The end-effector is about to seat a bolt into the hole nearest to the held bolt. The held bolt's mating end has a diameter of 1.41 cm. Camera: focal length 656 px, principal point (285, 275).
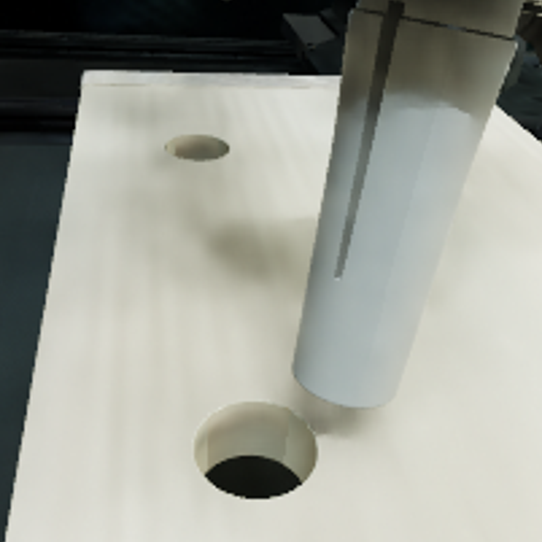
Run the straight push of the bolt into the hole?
Not yet. Swing the bolt's top 4 degrees left and 12 degrees to the near side, pivoting on its lower end. Shift the bolt 10.1 mm left and 4.2 mm to the near side. Then guide it straight in.
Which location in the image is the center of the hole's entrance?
(255, 446)
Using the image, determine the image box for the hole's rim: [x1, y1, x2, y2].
[193, 400, 317, 498]
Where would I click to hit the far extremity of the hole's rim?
(264, 401)
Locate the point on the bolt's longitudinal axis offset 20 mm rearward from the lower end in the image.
(380, 231)
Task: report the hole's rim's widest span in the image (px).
124
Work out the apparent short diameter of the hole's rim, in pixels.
97
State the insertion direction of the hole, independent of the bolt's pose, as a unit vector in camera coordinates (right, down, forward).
[-0.08, 0.82, 0.57]
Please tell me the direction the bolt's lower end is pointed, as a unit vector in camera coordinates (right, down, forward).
[-0.18, 0.91, 0.38]
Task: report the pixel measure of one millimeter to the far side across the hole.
6.0
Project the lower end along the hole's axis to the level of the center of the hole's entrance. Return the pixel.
(334, 433)
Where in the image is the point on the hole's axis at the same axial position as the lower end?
(260, 390)
